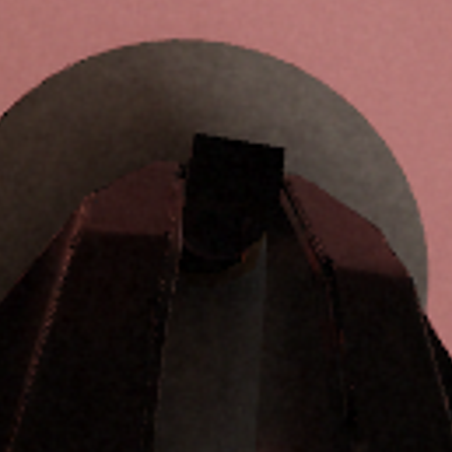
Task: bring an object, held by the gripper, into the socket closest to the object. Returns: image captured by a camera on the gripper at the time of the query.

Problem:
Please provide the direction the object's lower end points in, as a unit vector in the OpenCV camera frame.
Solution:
[-0.18, 0.49, 0.86]
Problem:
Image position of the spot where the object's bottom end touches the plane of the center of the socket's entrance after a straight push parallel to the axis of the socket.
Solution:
[213, 226]
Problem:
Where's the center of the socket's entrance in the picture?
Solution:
[201, 222]
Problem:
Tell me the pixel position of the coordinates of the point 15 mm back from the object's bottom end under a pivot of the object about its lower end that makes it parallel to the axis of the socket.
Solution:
[235, 155]
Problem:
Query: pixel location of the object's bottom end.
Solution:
[217, 215]
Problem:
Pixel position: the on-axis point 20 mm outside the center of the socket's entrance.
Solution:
[222, 143]
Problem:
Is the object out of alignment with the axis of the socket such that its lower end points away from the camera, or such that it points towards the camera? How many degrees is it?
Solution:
Away, 8 degrees
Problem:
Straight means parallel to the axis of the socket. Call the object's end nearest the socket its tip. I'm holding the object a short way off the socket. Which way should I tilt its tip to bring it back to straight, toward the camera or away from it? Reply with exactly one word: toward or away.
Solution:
toward
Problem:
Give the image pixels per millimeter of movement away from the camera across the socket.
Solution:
7.2
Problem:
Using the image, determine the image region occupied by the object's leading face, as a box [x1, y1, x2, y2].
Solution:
[171, 172, 262, 261]
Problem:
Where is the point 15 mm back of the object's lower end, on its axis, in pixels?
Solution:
[235, 173]
